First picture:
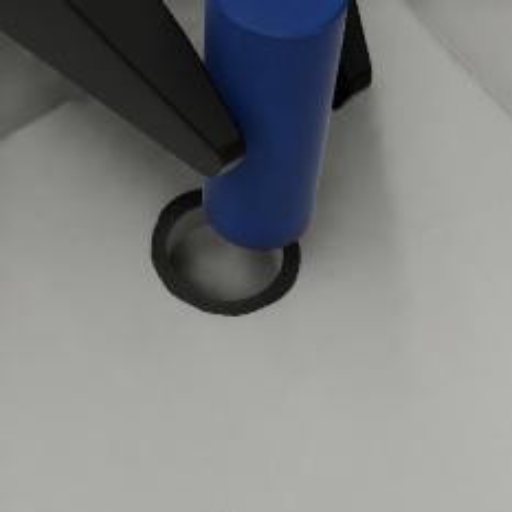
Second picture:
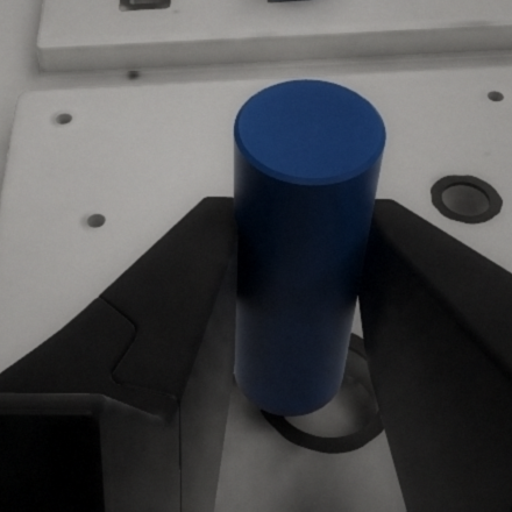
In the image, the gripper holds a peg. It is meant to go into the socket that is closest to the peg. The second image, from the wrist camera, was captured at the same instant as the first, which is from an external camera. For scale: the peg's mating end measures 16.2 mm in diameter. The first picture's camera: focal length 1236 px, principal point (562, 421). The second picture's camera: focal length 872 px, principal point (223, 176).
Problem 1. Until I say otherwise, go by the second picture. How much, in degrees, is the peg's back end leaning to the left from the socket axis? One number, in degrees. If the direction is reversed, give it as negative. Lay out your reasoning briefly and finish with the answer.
Bottom at (288, 367)
30 mm back along its center line: (298, 240)
If it were straight, that would be at (296, 232)
The difference has a component of 3.3 px to the right
At about 8.14 px/mm, that's 3.3 / 8.14 = 0.4 mm
Its back end leans asin(0.4 / 30) = 1° that way, so its bottom points to the left
Answer: -1
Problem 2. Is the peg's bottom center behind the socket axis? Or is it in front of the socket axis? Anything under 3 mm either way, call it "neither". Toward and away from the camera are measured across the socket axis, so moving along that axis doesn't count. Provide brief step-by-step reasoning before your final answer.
The second picture: bottom at (288, 367), socket at (326, 386)
The first picture: bottom at (258, 204), socket at (225, 249)
Let g be the gap along the axis, d the offset away from the second picture's camera, and s the offset to the right in the second picture
s ≈ -5.9 mm
In the second picture it looks 1.9 mm out along the axis: 0.53 g + 0.85 d + 0.03 s = 1.9
In the first picture it looks 7.4 mm out along the axis: 0.46 g - 0.73 d - 0.5 s = 7.4
Solving: g = 6.8 mm, d = -1.8 mm
Answer: neither
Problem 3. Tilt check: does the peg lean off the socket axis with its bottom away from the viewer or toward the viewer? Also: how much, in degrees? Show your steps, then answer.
Bottom at (288, 367)
30 mm back along its center line: (298, 240)
If it were straight, that would be at (296, 232)
The difference has a component of 7.8 px toward the viewer
At about 6.08 px/mm, that's 7.8 / 6.08 = 1.3 mm
Its back end leans asin(1.3 / 30) = 2° that way, so its bottom points away from the viewer
Answer: Away, 2°
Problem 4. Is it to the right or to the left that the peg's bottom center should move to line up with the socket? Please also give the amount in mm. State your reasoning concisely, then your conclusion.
Bottom at (288, 367), socket at (326, 386)
Gap along the axis ≈ 6.7 mm
Pushed straight in, it lands at (286, 392)
Its miss has a component of 38.8 px to the left
Scale that way ≈ 6.55 px/mm
Offset = 38.8 / 6.55 = 5.9 mm
Answer: Right, 5.9 mm
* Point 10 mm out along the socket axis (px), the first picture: (229, 217)
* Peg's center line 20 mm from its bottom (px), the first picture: (265, 126)
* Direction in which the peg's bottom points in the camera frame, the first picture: [-0.27, 0.37, 0.89]
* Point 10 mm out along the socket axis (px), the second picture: (330, 349)
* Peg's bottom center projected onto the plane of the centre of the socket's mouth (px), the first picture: (255, 226)
